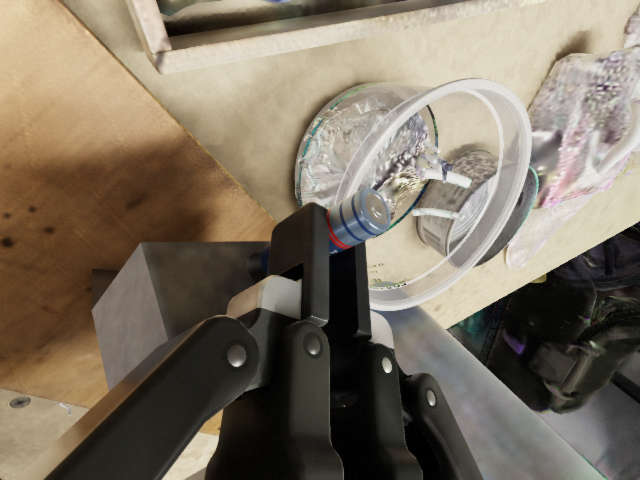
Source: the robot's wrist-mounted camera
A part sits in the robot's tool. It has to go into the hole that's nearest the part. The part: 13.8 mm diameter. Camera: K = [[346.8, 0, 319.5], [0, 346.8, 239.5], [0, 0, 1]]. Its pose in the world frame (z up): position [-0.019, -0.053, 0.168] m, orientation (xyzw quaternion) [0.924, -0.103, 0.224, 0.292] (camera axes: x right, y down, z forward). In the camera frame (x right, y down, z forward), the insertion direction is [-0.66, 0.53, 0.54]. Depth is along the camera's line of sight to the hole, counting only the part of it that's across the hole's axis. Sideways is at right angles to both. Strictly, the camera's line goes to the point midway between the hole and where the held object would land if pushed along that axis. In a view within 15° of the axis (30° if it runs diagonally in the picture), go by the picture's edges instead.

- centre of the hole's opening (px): (264, 269)
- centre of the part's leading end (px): (274, 262)
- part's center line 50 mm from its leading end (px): (378, 207)
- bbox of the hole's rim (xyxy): [247, 252, 281, 288]
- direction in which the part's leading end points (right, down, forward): [-0.67, 0.35, 0.65]
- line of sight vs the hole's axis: 47°
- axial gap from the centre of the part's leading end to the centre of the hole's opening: 2 mm
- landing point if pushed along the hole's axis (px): (270, 265)
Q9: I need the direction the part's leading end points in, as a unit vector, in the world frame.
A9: [-0.47, -0.63, -0.62]
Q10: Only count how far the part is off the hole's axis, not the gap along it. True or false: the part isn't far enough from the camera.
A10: False
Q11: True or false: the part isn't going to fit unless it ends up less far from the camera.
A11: True
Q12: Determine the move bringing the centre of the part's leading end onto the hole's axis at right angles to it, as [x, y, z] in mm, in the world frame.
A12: [-3.3, 1.1, 2.4]
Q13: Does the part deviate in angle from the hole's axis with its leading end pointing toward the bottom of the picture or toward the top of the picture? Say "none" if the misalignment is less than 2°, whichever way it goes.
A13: up
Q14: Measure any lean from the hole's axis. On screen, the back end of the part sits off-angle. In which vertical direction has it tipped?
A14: Down
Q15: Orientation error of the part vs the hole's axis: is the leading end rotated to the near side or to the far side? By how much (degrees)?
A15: far side, 9°
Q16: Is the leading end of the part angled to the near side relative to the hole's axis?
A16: no
